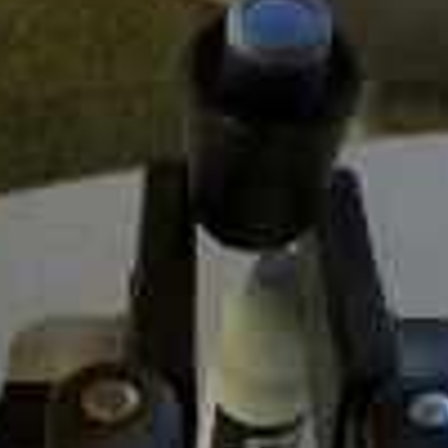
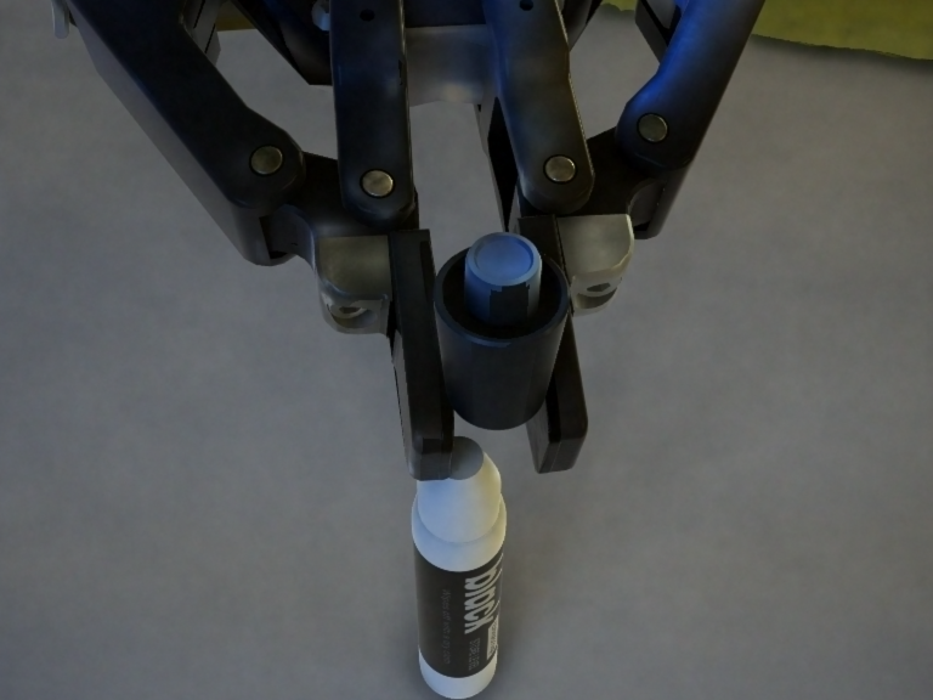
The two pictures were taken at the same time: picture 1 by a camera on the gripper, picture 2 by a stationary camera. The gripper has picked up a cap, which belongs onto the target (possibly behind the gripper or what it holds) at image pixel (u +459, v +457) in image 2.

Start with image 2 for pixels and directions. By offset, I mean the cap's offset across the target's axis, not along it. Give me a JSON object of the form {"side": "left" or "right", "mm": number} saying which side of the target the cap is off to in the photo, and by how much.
{"side": "right", "mm": 5.5}
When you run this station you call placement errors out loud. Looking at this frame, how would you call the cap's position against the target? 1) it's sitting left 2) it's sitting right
2
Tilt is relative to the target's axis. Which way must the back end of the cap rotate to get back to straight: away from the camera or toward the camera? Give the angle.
Toward the camera, 5.7°
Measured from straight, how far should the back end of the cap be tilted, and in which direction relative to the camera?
5.7°, toward the camera
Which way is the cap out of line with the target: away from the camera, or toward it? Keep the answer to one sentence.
It is out of line away from the camera.
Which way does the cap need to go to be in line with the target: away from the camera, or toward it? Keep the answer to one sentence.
It needs to go toward the camera.
